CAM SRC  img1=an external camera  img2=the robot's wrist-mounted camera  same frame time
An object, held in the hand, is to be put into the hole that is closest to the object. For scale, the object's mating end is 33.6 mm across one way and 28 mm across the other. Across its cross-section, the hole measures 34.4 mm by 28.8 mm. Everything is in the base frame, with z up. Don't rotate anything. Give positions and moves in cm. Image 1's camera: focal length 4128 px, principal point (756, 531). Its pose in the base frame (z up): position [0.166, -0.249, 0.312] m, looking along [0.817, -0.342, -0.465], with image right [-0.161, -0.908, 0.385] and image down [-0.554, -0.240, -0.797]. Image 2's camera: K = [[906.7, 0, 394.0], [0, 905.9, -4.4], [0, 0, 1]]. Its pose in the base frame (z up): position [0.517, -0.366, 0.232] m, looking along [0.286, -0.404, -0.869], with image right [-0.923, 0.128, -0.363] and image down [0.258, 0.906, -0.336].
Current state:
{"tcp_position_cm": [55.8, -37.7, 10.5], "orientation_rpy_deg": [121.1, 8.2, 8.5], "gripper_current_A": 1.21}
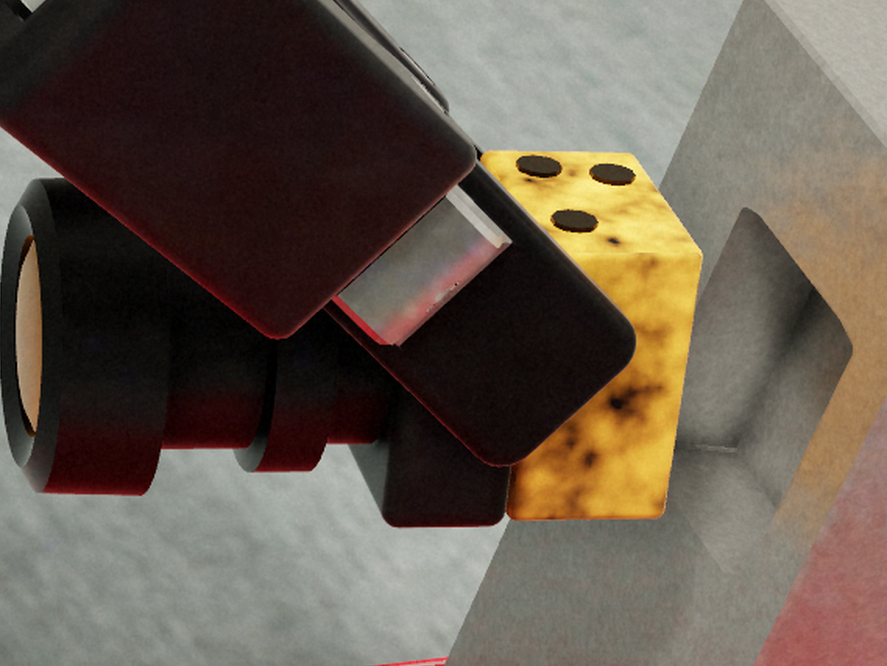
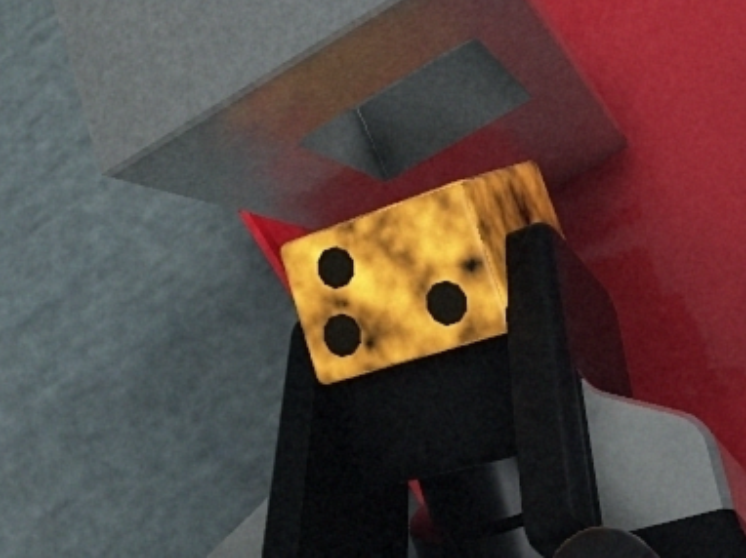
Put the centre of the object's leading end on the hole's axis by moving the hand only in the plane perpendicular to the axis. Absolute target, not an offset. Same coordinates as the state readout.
[55.3, -37.9, 10.2]
